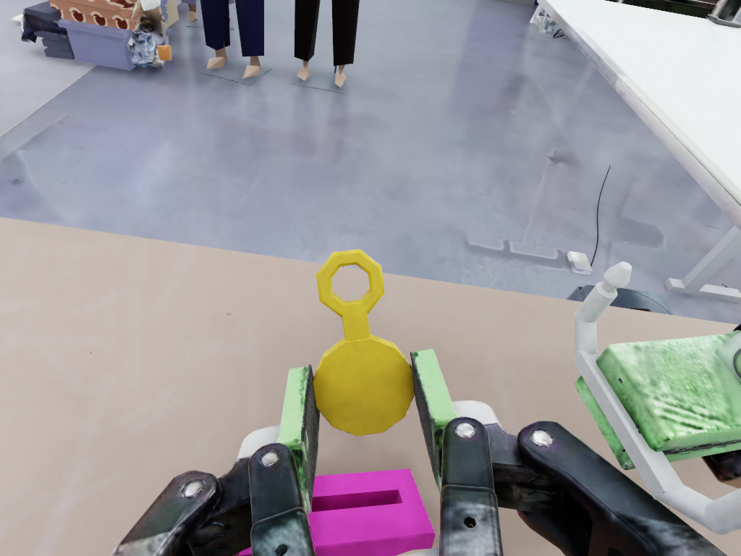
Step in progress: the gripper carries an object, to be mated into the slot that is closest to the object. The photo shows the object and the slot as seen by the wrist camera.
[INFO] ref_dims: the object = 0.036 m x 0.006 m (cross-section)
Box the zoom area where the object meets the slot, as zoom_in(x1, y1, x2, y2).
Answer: zoom_in(150, 116, 590, 556)
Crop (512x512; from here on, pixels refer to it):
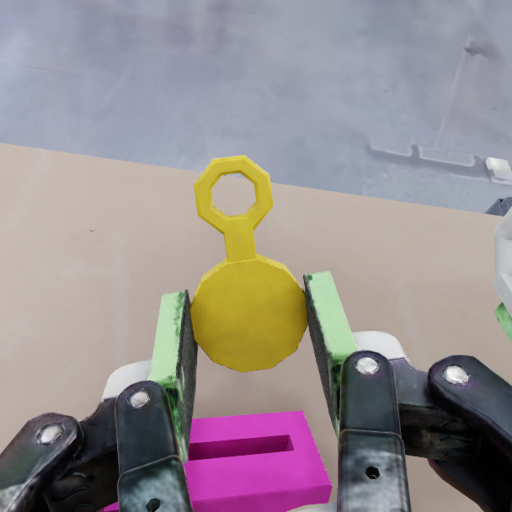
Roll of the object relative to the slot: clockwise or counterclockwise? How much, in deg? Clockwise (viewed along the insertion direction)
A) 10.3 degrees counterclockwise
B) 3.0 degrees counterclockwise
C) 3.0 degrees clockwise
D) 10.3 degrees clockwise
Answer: D
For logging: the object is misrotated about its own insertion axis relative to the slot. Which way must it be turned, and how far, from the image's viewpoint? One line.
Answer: counterclockwise 10.3 degrees
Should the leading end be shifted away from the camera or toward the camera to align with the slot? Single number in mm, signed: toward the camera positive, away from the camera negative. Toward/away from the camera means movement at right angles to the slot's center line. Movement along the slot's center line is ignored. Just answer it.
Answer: +0.6
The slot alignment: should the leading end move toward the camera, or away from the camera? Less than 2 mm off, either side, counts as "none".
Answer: none
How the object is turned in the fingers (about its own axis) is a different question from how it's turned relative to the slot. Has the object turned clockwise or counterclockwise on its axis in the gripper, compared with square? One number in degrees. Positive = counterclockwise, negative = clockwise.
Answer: +0.1
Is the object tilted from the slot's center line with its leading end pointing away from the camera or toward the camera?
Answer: Toward
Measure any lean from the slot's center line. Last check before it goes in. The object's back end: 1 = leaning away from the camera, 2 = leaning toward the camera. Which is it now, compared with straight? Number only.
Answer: 1
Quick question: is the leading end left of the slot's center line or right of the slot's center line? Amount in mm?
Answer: Right, 0.4 mm
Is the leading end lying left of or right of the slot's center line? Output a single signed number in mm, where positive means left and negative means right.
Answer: -0.4
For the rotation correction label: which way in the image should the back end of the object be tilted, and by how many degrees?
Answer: Right, 16.0°
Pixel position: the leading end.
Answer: [256, 366]
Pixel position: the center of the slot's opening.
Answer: [241, 447]
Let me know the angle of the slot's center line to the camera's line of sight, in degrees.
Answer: 41.7 degrees
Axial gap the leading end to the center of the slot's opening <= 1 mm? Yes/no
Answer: No
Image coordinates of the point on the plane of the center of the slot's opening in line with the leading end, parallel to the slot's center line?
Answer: [242, 446]
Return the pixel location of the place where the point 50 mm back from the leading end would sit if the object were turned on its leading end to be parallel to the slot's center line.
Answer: [280, 226]
